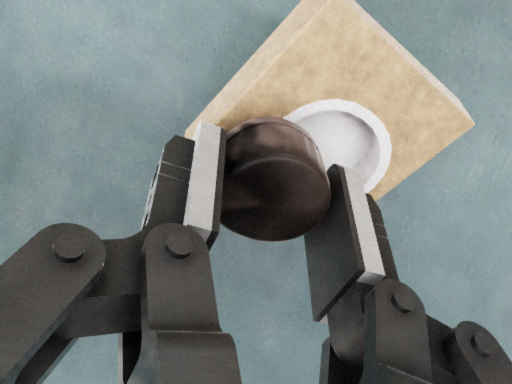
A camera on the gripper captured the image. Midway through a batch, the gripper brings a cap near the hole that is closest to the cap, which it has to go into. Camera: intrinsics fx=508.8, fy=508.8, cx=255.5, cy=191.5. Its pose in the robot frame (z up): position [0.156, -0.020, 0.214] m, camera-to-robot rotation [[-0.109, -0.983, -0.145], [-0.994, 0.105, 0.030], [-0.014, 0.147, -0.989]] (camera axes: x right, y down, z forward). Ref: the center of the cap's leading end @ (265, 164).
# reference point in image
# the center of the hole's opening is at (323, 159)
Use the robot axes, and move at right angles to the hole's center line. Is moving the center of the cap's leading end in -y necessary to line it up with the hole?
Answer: Yes

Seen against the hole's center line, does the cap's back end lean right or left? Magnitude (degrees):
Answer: Right, 1 deg

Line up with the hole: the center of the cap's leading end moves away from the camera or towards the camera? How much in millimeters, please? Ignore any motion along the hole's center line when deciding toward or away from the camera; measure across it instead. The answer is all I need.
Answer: Away, 5.8 mm

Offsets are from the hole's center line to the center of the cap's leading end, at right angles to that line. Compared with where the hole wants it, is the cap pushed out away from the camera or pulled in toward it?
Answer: Pulled in

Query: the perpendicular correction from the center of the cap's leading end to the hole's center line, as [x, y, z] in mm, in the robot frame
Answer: [-3.7, -16.9, -2.4]

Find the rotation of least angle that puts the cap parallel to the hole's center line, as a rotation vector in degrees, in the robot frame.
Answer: [-1, -1, 0]

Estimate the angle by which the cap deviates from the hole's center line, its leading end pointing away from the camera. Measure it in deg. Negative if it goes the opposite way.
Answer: 1
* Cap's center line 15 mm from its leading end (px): (269, 199)
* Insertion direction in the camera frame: [-0.05, -0.66, 0.75]
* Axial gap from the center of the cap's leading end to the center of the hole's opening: 5.0 mm
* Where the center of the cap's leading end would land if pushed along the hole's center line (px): (264, 153)
